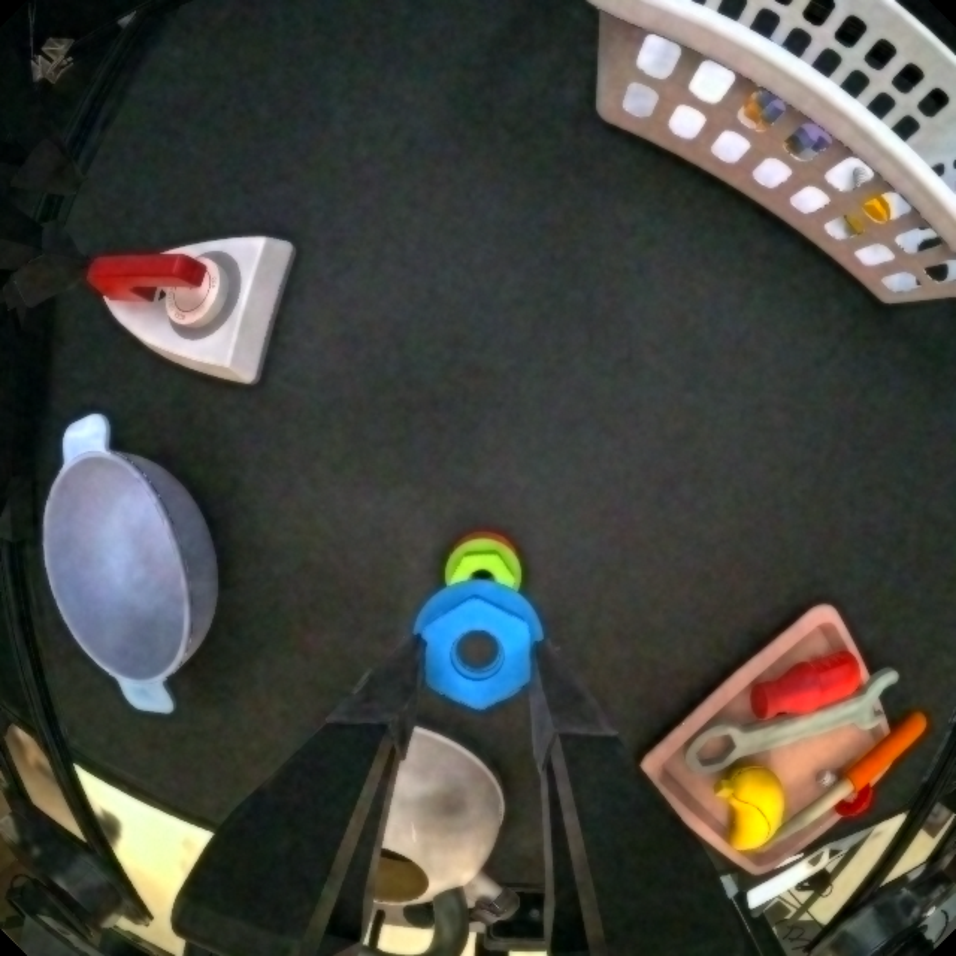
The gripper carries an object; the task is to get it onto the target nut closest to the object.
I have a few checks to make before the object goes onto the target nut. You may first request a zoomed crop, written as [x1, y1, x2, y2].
[360, 400, 650, 690]
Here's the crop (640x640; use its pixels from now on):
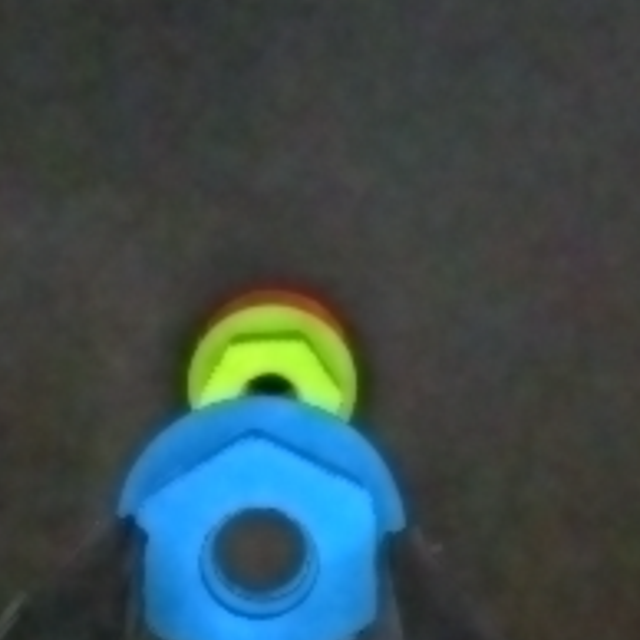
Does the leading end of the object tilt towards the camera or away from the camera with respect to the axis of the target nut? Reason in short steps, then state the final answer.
If it were straight, the object would be seen about 25° from end-on
It's seen about 13° from end-on
Its back end leans 25 - 13 = 12° towards the camera, so its leading end points away from the camera
Answer: away
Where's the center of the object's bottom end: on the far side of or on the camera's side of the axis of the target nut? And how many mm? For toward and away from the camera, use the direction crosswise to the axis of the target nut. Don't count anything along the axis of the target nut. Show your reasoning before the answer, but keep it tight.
Leading end at [260, 536], target nut at [270, 404]
Gap along the axis ≈ 73.8 mm
Pushed straight on, it lands at [276, 375]
Its miss has a component of 30.3 px towards the camera
Scale that way ≈ 5.03 px/mm
Offset = 30.3 / 5.03 = 6.0 mm
Answer: camera's side, 6.0 mm
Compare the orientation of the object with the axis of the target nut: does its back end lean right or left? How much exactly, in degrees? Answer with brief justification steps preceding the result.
Leading end at [260, 536]
10 mm back along its center line: [259, 556]
If it were straight, that would be at [256, 573]
The difference has a component of 1.1 px right
At about 9.21 px/mm, that's 1.1 / 9.21 = 0.1 mm
Its back end leans asin(0.1 / 10) = 1° that way, so its leading end points left
Answer: right, 1°
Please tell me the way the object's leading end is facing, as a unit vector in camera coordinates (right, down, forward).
[0.01, 0.13, 0.99]
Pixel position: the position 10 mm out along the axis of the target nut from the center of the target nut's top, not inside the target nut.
[268, 420]
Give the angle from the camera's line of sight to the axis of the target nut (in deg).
17°
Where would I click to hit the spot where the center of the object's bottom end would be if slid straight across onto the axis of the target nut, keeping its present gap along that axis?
[251, 579]
